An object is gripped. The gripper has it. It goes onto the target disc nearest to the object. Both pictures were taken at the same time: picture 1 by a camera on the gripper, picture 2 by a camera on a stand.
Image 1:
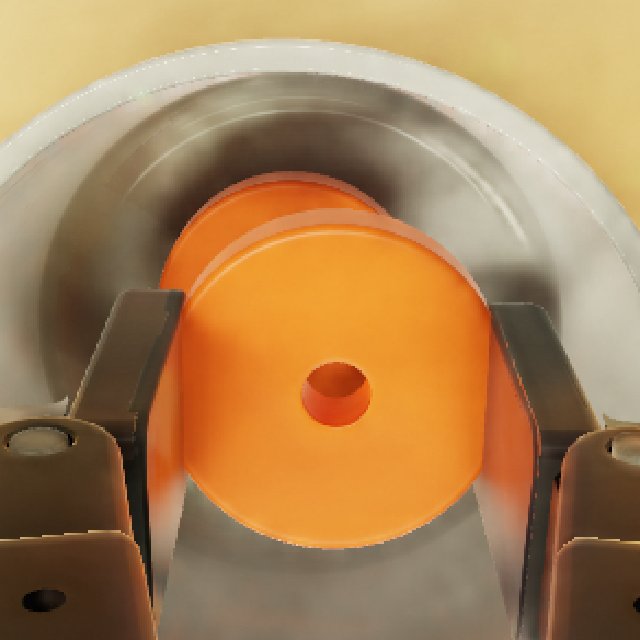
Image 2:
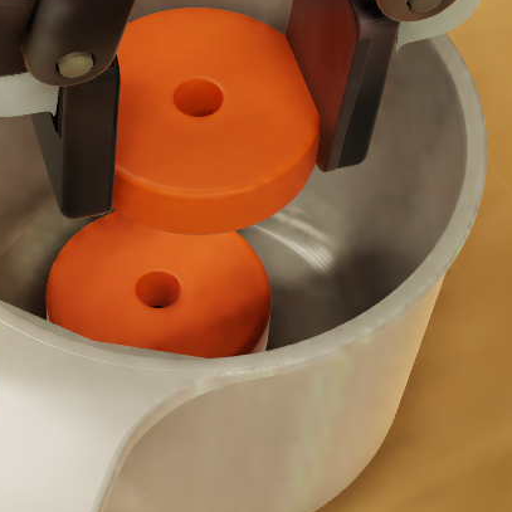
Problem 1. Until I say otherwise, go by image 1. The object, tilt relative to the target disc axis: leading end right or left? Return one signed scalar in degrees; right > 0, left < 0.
0
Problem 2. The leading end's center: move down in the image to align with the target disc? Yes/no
Yes
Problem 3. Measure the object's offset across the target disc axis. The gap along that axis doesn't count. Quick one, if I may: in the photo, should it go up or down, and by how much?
Down, 3 mm
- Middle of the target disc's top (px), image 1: (292, 316)
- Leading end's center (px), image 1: (336, 366)
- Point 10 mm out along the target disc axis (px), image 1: (289, 335)
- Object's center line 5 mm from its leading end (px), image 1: (336, 380)
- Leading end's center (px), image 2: (195, 140)
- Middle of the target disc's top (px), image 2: (158, 292)
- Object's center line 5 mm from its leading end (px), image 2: (197, 119)
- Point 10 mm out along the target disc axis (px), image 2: (159, 255)
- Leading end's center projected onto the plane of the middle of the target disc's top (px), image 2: (189, 270)
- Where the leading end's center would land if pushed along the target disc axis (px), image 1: (337, 296)
